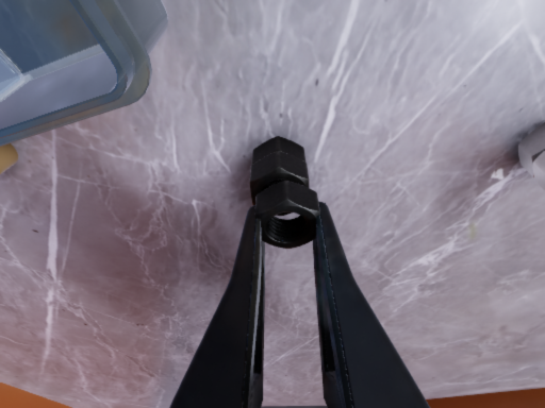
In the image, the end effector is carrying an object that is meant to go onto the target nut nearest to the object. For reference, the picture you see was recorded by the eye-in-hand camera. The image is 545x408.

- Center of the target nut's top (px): [280, 195]
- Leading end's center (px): [286, 204]
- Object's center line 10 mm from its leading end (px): [287, 222]
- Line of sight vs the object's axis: 43°
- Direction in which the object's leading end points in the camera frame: [0.00, -0.68, 0.74]
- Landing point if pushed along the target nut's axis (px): [286, 198]
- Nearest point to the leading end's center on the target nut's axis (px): [280, 201]
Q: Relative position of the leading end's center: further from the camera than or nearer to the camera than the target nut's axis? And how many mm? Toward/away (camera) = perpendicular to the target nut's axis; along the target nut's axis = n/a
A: Further, 2.1 mm
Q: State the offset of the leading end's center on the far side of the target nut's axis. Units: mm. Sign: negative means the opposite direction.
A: 2.1
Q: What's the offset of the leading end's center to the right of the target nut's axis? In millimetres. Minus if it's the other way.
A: 2.6
